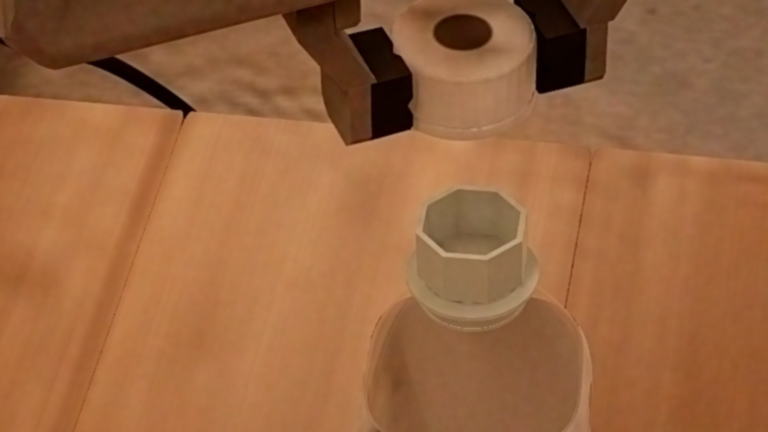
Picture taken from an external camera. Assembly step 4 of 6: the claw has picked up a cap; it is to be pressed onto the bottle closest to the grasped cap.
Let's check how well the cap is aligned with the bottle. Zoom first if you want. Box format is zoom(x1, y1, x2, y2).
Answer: zoom(230, 10, 630, 410)
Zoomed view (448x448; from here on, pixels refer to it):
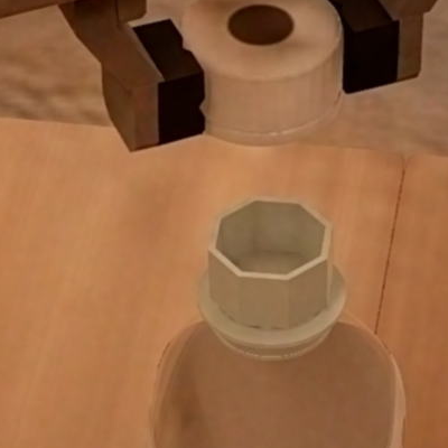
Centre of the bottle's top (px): (270, 236)
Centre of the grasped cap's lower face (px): (260, 95)
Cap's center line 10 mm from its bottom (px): (260, 55)
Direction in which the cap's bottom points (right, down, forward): [0.02, 0.74, 0.67]
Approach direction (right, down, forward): [0.04, 0.74, 0.68]
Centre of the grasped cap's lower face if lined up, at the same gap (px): (267, 93)
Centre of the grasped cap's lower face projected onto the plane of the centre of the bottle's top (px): (263, 239)
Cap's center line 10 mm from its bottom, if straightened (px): (260, 55)
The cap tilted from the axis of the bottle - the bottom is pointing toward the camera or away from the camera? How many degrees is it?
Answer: 1° toward
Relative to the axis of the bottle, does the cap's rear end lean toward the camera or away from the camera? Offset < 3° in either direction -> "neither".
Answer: neither
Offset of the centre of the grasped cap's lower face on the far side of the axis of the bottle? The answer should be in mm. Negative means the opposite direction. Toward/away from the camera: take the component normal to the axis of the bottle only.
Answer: -0.7
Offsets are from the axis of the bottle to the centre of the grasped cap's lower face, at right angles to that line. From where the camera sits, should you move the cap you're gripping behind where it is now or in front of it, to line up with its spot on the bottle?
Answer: Behind
